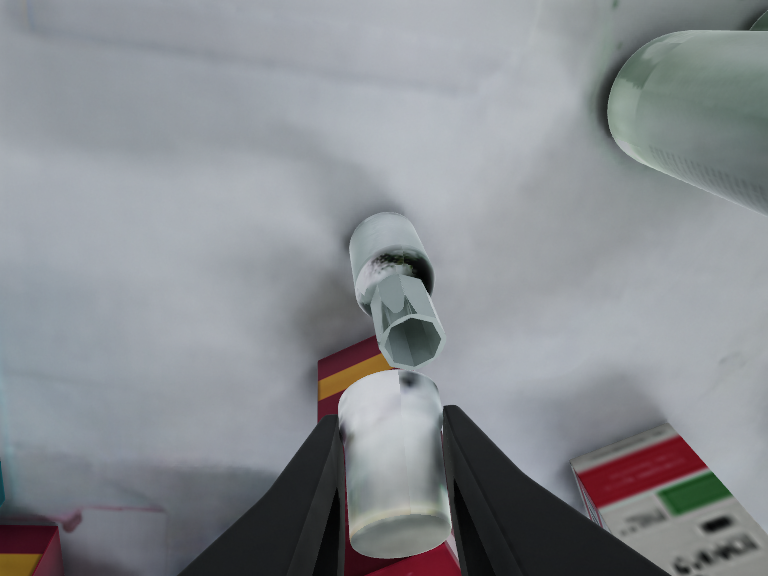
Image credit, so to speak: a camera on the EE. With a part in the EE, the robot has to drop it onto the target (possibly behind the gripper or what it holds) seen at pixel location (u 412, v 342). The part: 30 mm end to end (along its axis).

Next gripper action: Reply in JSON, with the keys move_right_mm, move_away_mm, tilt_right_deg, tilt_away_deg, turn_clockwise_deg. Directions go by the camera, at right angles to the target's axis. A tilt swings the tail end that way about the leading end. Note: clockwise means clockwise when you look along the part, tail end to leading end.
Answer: {"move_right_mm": 8.6, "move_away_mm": 1.9, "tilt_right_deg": 6, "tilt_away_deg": -16, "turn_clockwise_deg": 0}
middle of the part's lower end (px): (388, 398)
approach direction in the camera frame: [-0.11, -0.43, 0.90]
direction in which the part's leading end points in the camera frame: [-0.07, -0.68, 0.73]
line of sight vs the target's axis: 33 deg
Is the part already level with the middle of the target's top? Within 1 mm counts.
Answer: no
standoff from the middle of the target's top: 22.3 mm
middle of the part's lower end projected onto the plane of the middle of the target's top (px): (377, 344)
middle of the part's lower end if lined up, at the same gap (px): (428, 396)
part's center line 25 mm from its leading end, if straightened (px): (404, 487)
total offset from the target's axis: 8.8 mm
